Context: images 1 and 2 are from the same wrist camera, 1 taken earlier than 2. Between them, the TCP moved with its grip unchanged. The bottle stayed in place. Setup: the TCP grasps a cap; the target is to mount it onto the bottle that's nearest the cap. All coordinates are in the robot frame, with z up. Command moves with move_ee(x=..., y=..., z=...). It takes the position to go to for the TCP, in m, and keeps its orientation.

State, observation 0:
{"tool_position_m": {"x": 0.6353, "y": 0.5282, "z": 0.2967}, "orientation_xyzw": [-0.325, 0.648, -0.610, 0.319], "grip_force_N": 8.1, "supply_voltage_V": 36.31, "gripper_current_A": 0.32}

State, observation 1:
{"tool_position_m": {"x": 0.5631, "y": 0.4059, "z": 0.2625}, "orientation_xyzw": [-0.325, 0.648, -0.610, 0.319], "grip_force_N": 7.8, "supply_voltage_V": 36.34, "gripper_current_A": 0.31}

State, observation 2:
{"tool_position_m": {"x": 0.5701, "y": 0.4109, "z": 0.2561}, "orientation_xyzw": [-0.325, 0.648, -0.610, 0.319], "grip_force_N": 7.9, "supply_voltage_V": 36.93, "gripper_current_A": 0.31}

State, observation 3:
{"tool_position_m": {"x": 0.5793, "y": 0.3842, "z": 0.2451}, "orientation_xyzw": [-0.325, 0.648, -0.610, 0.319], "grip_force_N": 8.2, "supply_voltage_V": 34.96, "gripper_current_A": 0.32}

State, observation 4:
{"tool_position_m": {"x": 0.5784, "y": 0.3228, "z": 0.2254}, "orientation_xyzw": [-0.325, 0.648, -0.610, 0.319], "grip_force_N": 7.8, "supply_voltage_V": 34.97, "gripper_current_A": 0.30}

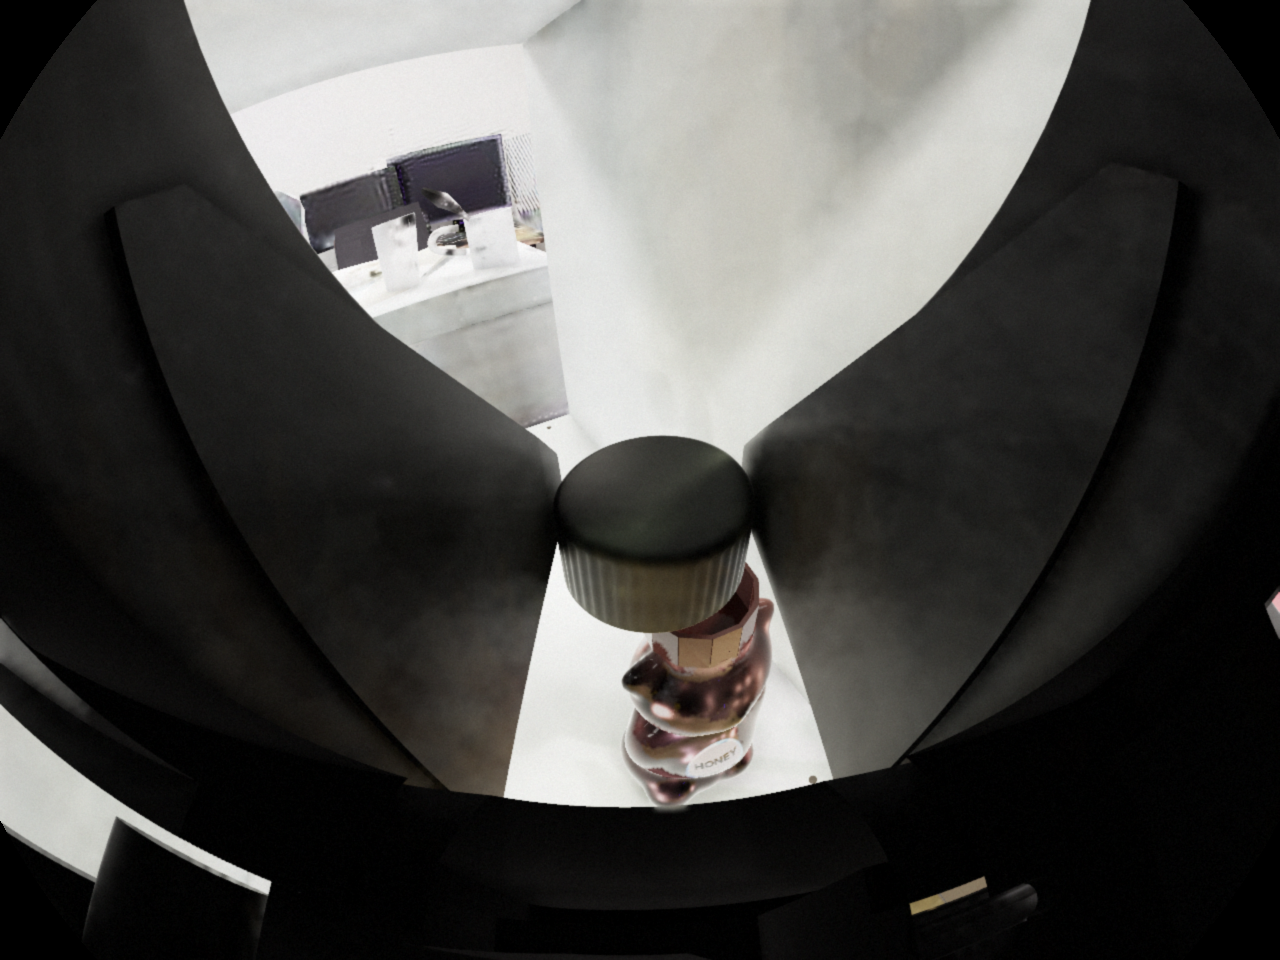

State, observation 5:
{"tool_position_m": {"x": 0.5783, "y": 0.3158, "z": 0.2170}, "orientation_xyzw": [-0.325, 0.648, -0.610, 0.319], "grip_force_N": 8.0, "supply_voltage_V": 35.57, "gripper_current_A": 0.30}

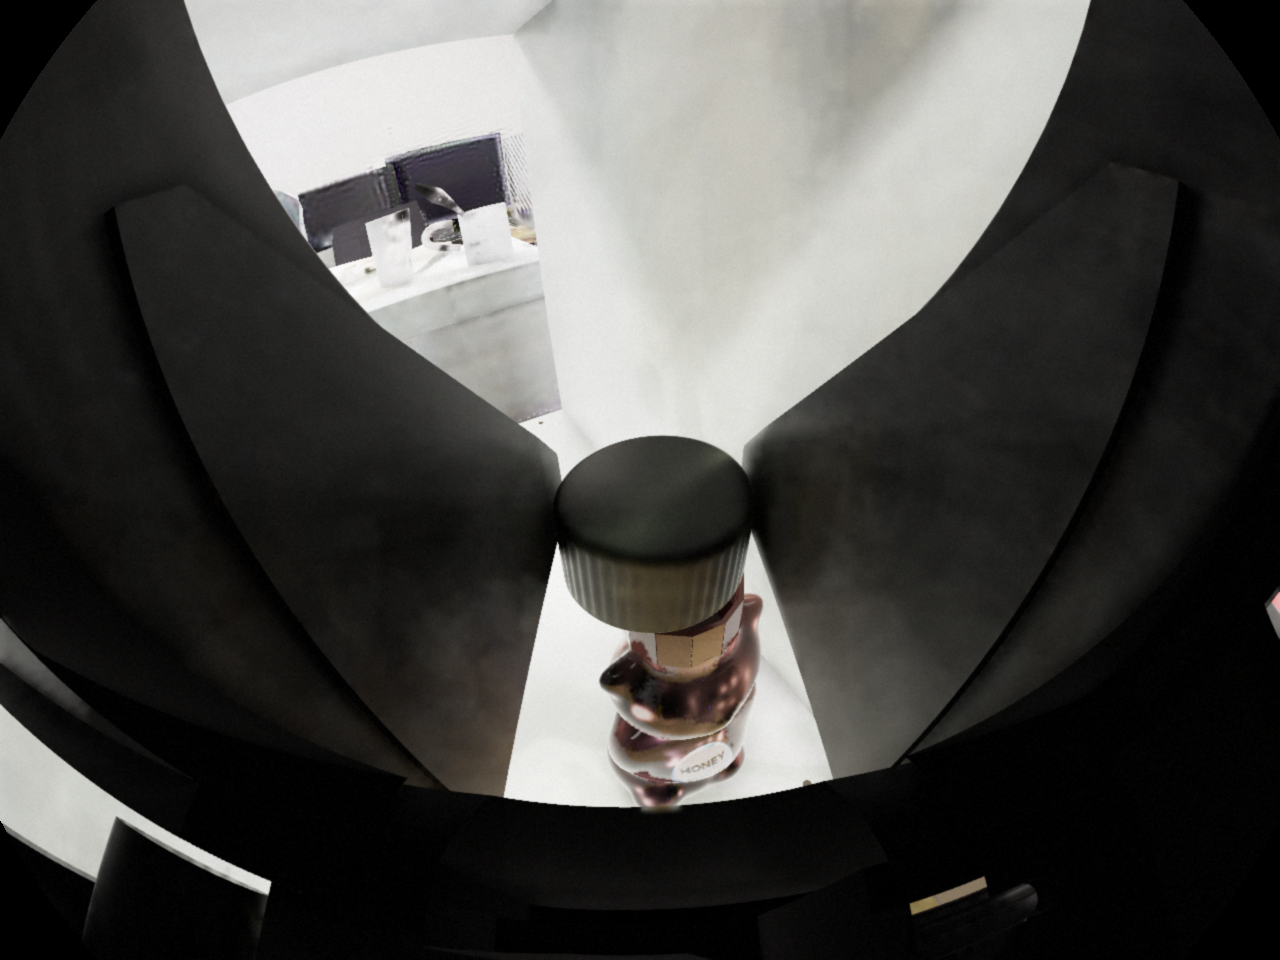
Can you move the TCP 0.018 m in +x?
move_ee(x=0.5963, y=0.3158, z=0.2170)

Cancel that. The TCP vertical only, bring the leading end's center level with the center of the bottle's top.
move_ee(x=0.5783, y=0.3158, z=0.1946)

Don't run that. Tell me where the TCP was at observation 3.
{"x": 0.5793, "y": 0.3842, "z": 0.2451}
